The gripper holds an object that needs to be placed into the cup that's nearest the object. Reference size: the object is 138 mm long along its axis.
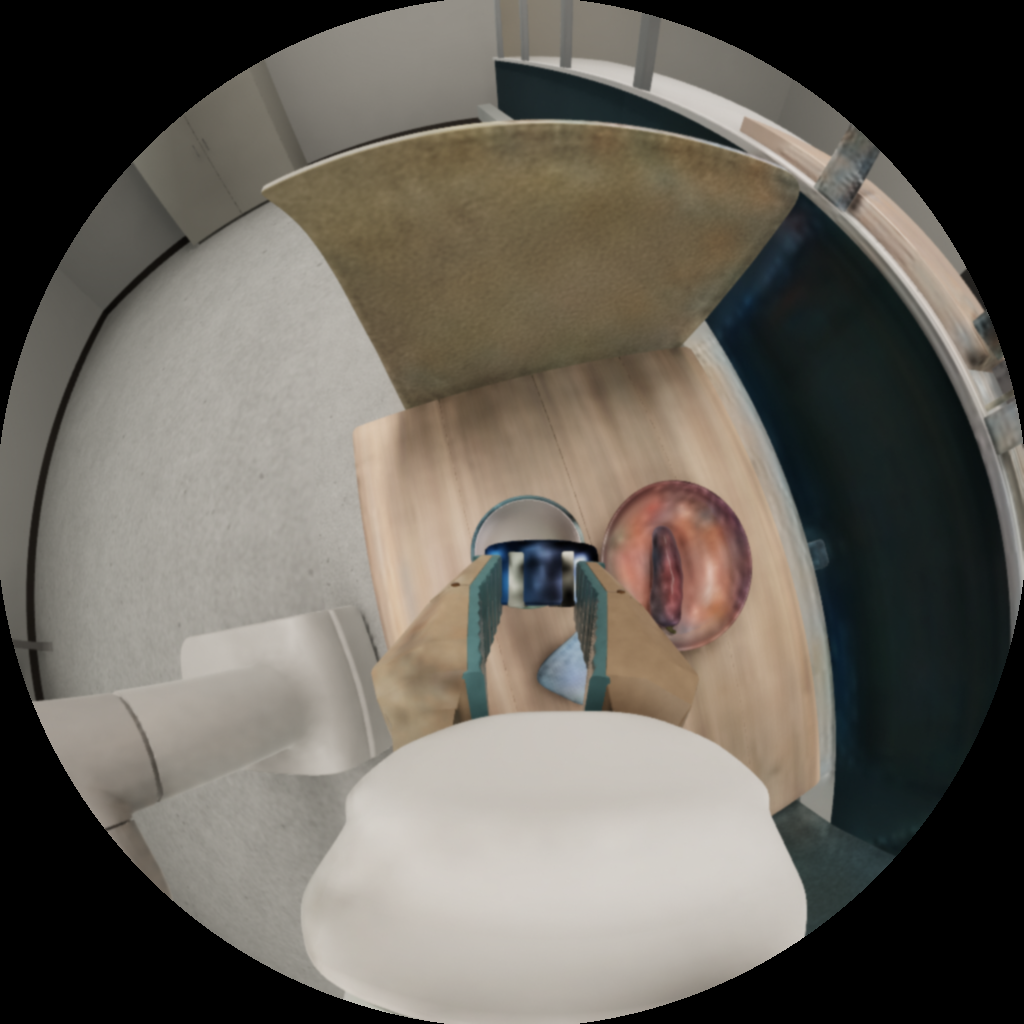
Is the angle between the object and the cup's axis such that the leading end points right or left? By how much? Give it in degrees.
Right, 1.0 deg
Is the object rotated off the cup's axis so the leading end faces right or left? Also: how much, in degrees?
Right, 1.0 deg
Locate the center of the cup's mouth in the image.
x=528, y=550
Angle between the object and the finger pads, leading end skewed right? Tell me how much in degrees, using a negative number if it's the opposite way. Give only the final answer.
-0.6
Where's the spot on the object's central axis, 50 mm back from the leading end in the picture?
x=538, y=584
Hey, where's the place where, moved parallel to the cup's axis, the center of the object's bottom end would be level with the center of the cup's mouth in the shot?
x=537, y=588
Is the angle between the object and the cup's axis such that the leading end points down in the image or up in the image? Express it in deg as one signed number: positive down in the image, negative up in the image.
0.8
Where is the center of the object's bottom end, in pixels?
x=537, y=587
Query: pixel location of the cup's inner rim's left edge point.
x=473, y=550
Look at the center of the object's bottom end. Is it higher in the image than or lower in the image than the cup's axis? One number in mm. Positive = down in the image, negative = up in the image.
34.0
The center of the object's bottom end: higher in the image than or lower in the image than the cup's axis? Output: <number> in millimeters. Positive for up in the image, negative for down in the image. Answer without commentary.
-34.0
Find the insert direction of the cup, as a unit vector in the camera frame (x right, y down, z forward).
[0.04, 0.25, 0.97]
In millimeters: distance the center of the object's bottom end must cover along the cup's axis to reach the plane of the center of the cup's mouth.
Hard to tell from nearly end-on: probably 0 to 23 mm. A side view would help.
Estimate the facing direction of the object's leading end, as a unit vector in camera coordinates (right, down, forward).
[0.06, 0.26, 0.96]
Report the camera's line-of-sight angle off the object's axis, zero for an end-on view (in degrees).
3.2 deg
